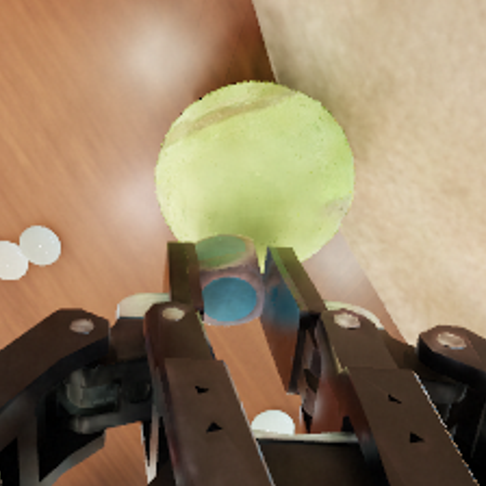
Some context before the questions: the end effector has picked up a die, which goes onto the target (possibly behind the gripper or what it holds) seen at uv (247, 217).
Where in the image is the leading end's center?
(221, 261)

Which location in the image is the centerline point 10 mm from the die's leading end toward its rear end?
(225, 277)

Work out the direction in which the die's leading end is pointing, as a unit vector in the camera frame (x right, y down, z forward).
[0.03, -0.41, 0.91]

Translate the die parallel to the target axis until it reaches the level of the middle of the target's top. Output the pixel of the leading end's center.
(223, 252)

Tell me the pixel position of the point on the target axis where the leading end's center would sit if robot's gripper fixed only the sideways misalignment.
(246, 226)

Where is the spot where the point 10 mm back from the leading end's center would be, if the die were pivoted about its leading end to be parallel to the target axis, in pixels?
(218, 278)

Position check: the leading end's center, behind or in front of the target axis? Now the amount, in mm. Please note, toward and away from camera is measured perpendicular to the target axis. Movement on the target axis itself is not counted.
12.5 mm behind

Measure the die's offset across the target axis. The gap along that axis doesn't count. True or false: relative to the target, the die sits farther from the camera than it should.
True

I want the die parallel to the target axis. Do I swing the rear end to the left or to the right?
left

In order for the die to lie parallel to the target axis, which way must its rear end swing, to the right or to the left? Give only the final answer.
left

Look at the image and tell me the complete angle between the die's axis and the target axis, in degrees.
11.6
